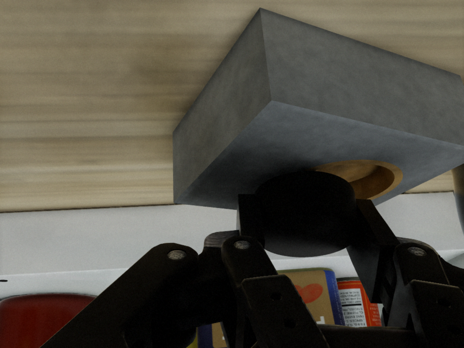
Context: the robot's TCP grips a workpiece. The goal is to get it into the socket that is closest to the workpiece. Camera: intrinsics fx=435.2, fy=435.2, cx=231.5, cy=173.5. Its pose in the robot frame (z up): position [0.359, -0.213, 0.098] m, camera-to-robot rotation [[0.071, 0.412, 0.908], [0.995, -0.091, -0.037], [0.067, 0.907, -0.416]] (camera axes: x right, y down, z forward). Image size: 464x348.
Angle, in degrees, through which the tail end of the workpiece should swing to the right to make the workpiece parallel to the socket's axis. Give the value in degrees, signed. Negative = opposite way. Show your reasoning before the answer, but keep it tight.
Leading end at x=302, y=198
10 mm back along its center line: x=304, y=221
If it were straight, that would be at x=306, y=223
The difference has a component of 1.3 px to the left
At about 2.68 px/mm, that's 1.3 / 2.68 = 0.5 mm
Its tail end leans asin(0.5 / 10) = 3° that way, so its leading end points to the right
So: 3
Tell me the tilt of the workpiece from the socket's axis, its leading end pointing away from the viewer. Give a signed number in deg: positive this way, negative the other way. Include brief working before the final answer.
If it were straight, the workpiece would be seen about 70° from end-on
It's seen about 60° from end-on
Its tail end leans 70 - 60 = 10° toward the viewer, so its leading end points away from the viewer
So: 10
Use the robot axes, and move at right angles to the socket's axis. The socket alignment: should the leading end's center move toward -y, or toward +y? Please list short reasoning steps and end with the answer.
Move to the right ≈ 13.8 mm, along [-0.17, 0.99, 0.00]
Move away from the viewer ≈ 6.9 mm, along [0.99, 0.17, 0.00]
y: 13.8 × 0.99 + 6.9 × 0.17 = 14.8 mm
So: +y
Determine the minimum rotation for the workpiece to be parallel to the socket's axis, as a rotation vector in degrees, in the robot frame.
[-5, 10, 0]
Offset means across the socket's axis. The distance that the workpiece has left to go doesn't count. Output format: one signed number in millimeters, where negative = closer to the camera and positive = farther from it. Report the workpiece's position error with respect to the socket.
-6.9
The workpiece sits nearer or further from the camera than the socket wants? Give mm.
Nearer, 6.9 mm.
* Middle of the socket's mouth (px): x=337, y=187
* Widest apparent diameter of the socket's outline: 113 px
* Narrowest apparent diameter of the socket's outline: 40 px
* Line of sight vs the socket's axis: 69°
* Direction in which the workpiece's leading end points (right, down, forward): [0.02, -0.83, 0.56]
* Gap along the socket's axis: 5.0 mm
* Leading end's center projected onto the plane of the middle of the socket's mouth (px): x=301, y=186
